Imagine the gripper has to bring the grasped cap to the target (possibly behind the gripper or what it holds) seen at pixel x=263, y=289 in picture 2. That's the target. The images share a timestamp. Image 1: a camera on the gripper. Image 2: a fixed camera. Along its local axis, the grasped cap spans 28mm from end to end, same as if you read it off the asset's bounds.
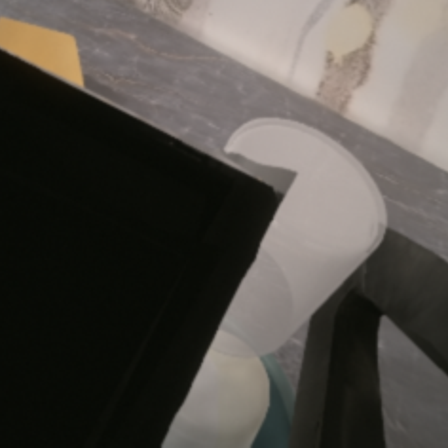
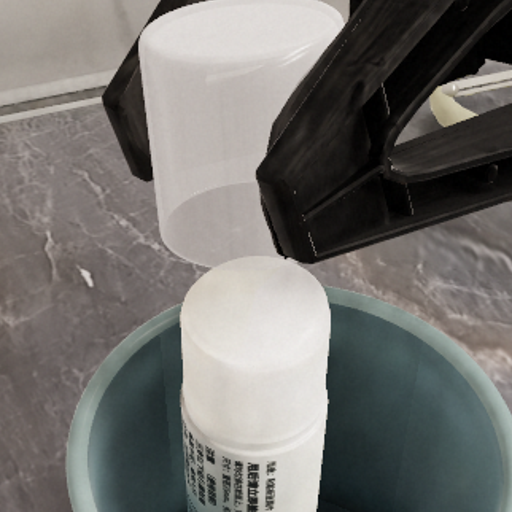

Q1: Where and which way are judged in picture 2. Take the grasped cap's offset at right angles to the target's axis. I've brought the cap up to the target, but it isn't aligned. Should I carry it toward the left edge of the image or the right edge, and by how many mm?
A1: The right edge, 1.7 mm
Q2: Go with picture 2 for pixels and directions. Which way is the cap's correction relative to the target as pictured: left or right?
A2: Right
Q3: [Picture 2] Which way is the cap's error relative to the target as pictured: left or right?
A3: Left
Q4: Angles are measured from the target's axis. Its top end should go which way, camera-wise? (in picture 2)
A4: Toward the camera.
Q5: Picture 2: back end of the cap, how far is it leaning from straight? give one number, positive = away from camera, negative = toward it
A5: +12°
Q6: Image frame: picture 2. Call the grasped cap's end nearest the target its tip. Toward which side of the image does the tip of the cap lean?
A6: Right
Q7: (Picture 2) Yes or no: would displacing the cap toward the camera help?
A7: No
